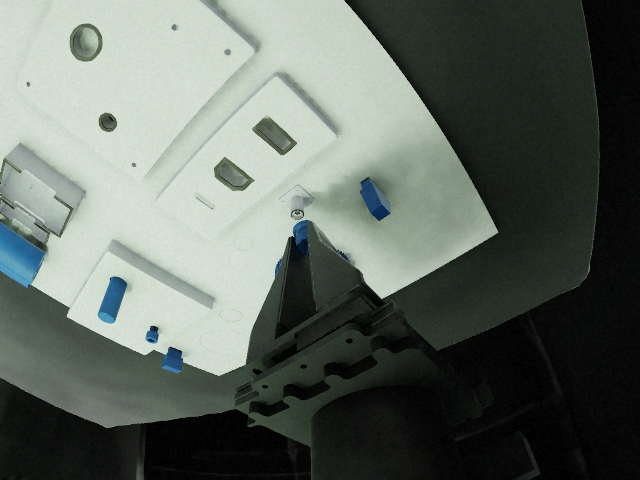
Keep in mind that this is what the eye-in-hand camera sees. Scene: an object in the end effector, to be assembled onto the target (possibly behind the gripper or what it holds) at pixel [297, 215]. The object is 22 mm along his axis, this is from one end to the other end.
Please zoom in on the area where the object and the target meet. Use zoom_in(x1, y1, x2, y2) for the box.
zoom_in(270, 170, 370, 270)
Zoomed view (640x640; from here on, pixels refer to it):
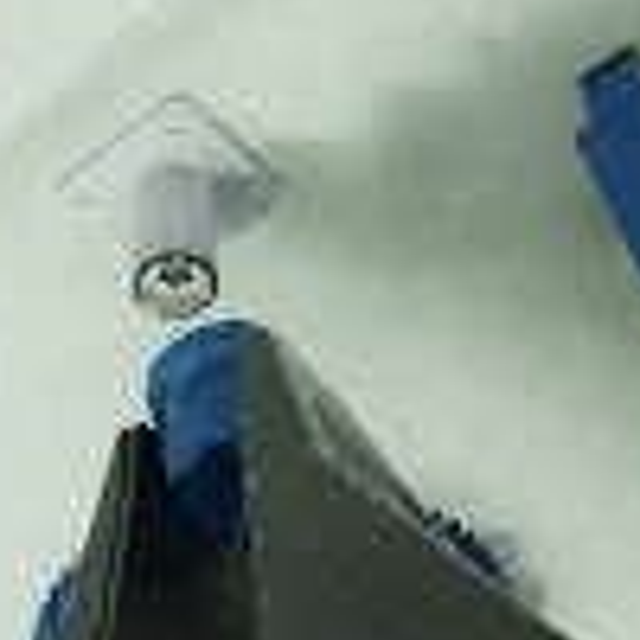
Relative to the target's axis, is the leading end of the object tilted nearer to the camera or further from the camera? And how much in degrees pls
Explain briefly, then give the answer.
If it were straight, the object would be seen about 43° from end-on
It's seen about 41° from end-on
Its back end leans 43 - 41 = 2° nearer to the camera, so its leading end points further from the camera
Answer: 2 degrees further
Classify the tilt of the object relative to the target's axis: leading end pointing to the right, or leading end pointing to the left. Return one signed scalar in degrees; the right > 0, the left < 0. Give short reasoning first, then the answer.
Leading end at x=221, y=378
10 mm back along its center line: x=239, y=448
If it were straight, that would be at x=225, y=453
The difference has a component of 14.0 px to the right
At about 11.07 px/mm, that's 14.0 / 11.07 = 1.3 mm
Its back end leans asin(1.3 / 10) = 7° that way, so its leading end points to the left
Answer: -7
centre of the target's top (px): x=175, y=288
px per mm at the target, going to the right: 10.3
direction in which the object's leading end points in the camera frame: [-0.20, -0.65, 0.73]
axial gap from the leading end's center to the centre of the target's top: 11.2 mm
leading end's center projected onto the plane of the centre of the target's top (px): x=217, y=301
